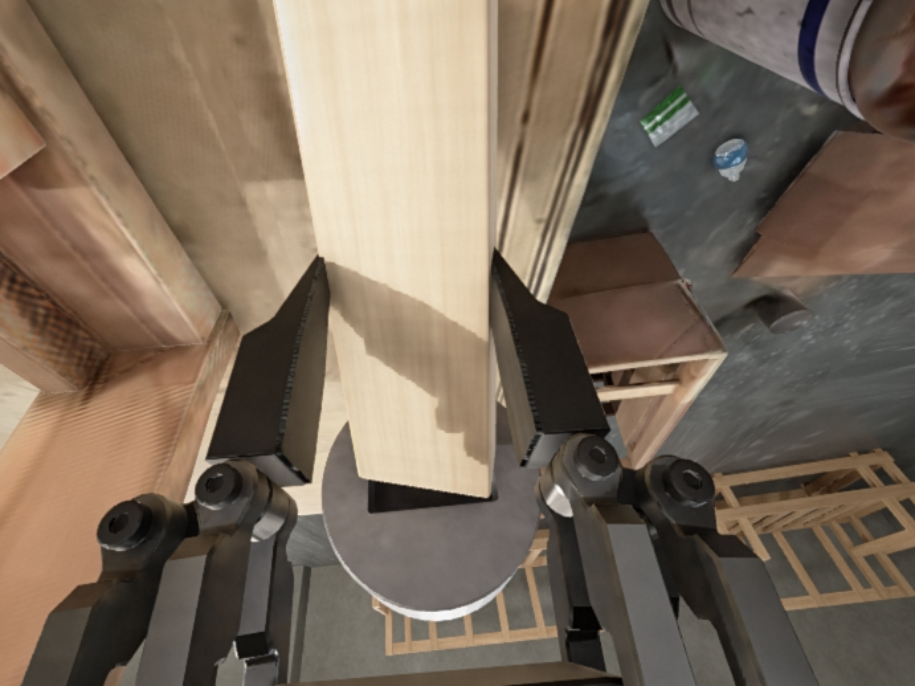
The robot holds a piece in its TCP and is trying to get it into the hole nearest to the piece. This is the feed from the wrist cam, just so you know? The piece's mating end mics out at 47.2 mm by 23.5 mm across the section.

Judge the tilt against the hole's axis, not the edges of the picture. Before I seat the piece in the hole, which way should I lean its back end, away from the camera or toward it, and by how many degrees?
Toward the camera, by 24 degrees.

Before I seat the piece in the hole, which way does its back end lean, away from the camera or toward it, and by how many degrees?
Away from the camera, by 24 degrees.

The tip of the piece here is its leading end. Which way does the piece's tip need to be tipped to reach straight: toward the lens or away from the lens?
Away from the lens, by 24°.

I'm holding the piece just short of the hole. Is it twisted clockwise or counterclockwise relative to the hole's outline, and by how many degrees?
Clockwise, 17 degrees.

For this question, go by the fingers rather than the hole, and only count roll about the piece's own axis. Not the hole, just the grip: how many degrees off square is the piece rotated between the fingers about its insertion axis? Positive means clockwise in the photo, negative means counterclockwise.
16°

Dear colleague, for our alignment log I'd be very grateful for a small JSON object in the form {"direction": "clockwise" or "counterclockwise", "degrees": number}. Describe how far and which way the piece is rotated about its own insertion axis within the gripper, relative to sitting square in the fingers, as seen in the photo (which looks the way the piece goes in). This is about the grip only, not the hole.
{"direction": "clockwise", "degrees": 16}

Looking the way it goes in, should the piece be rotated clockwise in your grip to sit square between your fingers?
No
